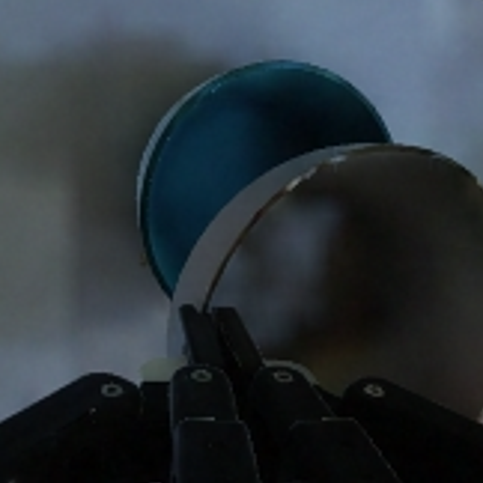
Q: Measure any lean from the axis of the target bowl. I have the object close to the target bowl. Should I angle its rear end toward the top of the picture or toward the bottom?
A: Bottom
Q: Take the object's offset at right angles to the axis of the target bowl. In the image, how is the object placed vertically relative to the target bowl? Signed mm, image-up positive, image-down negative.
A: -23.1 mm
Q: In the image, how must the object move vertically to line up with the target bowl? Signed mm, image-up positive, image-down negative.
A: +23.1 mm
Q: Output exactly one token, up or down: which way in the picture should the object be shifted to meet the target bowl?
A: up
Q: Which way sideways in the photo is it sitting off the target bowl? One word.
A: left
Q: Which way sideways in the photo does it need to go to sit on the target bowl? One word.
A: right
